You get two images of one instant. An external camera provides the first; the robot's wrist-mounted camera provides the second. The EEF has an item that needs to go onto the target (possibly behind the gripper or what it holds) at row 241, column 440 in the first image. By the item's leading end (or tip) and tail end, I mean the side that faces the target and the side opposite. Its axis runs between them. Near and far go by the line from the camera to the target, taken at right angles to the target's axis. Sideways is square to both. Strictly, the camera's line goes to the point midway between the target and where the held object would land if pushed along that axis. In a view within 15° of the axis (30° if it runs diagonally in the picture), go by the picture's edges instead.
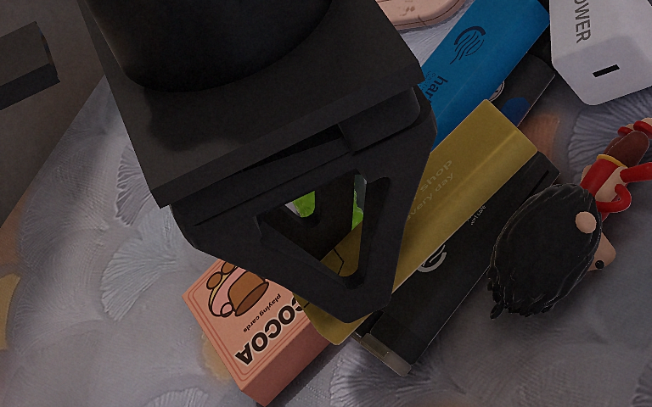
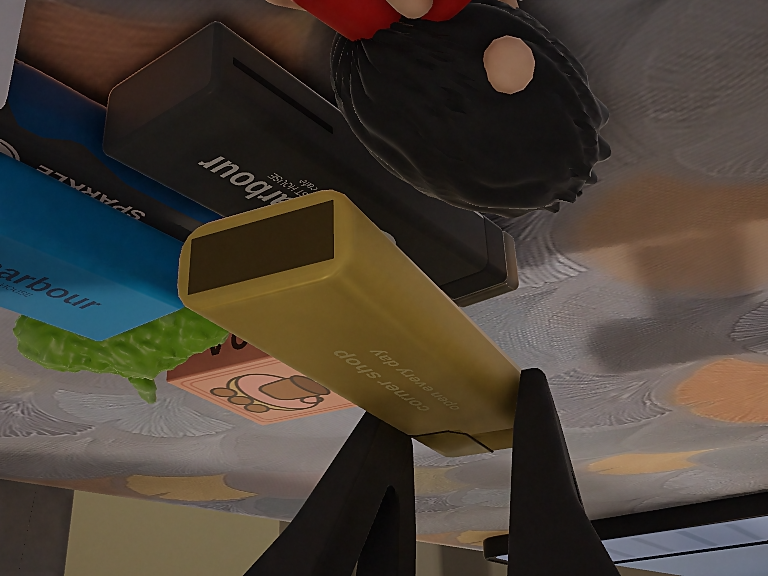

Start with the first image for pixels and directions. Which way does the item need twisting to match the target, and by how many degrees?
Counterclockwise, 12°
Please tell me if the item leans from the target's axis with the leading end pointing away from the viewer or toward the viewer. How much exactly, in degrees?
toward, 1 degree
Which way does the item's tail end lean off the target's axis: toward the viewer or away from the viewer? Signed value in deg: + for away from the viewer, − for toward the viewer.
+1
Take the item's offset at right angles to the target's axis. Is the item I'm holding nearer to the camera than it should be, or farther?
It's nearer than it should be.
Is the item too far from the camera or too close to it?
Too close to the camera, by 9.7 mm.
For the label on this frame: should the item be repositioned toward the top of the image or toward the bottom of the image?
Top
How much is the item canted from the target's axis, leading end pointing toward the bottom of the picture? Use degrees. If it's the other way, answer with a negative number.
-1
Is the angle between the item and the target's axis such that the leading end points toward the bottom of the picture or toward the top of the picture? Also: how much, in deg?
up, 1 degree
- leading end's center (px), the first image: [422, 232]
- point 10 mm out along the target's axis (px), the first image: [423, 225]
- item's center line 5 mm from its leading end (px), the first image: [413, 223]
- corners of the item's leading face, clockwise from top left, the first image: [311, 306], [504, 116], [541, 152], [340, 349]
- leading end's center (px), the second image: [401, 320]
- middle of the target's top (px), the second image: [341, 233]
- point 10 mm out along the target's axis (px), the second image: [342, 287]
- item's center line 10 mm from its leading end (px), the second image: [404, 382]
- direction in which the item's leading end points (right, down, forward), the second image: [-0.03, -0.90, 0.42]
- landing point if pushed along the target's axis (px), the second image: [396, 220]
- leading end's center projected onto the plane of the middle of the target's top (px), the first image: [454, 260]
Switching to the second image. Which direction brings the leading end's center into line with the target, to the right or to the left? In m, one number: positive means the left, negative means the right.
+0.0092
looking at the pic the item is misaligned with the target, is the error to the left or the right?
to the right
